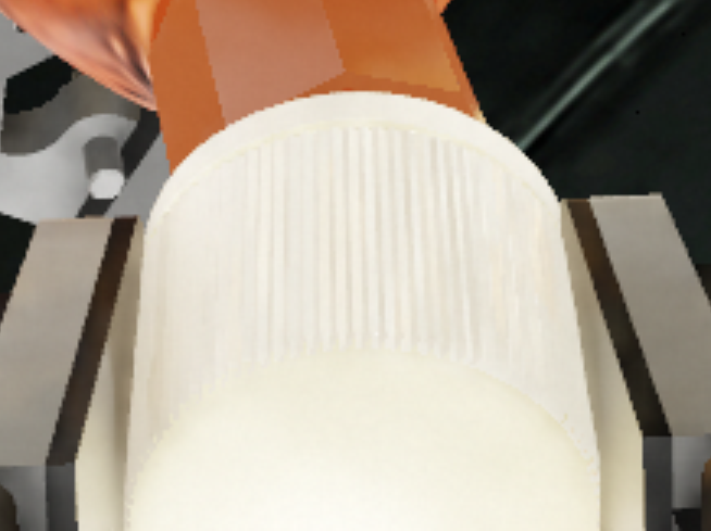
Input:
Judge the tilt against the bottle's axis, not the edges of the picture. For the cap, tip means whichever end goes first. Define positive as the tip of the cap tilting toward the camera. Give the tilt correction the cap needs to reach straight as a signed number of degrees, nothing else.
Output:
5
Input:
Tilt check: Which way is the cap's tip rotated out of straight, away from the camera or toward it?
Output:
The tip is rotated 5° away from the camera.
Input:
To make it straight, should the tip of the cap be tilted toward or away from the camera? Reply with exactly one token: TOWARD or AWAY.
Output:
TOWARD
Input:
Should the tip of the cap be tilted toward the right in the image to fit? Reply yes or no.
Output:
no
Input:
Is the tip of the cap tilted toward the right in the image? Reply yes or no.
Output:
yes
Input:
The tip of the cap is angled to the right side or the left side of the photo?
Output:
It is angled to the right side.
